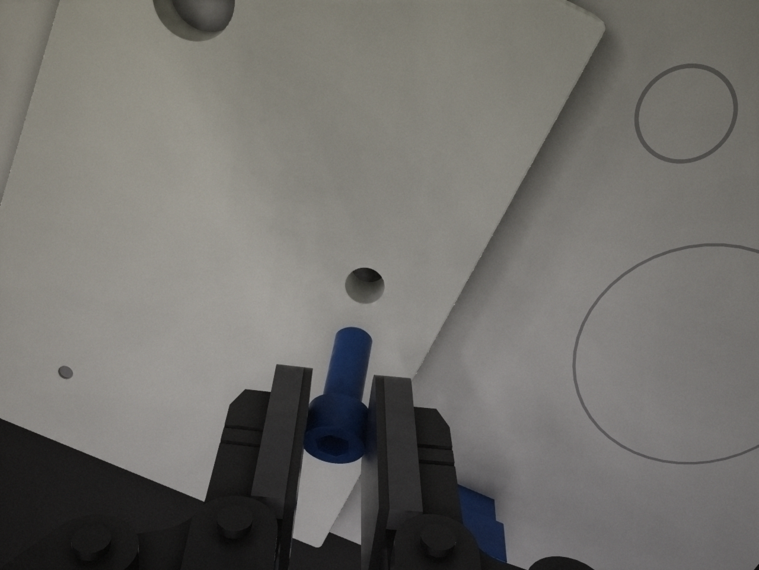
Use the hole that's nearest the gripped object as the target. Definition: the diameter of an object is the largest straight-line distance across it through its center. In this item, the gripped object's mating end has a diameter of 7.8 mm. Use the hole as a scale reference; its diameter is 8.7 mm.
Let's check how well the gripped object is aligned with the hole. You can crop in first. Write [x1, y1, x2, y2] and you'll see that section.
[230, 220, 510, 500]
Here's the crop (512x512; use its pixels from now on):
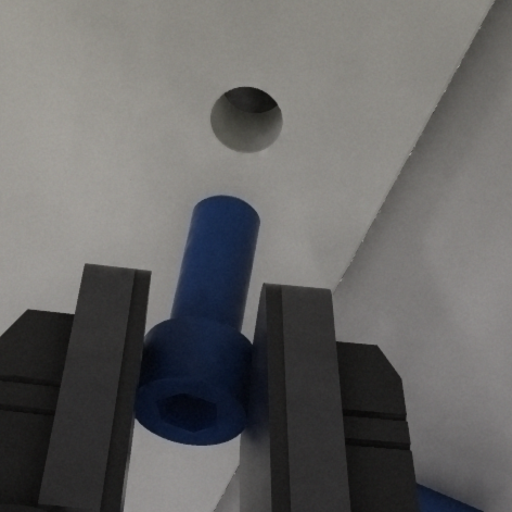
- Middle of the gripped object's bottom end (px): (226, 215)
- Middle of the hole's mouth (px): (246, 120)
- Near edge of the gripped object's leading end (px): (231, 193)
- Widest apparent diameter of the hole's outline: 70 px
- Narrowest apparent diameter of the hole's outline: 63 px
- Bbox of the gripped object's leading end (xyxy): [193, 192, 260, 237]
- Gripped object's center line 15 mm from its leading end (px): (206, 321)
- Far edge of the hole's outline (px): (239, 152)
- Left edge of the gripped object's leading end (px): (193, 208)
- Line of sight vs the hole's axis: 24°
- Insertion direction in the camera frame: [0.07, -0.40, 0.91]
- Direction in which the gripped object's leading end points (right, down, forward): [0.13, -0.72, 0.69]
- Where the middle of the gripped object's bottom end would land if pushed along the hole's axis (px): (244, 132)
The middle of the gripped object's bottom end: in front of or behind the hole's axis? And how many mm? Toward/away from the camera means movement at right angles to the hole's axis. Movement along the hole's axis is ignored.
1.7 mm behind
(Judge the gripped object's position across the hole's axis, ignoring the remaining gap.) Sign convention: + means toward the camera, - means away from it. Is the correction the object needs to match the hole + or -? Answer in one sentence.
The correction is +.
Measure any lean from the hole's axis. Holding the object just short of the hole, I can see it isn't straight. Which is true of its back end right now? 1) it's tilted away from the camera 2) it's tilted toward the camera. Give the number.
1
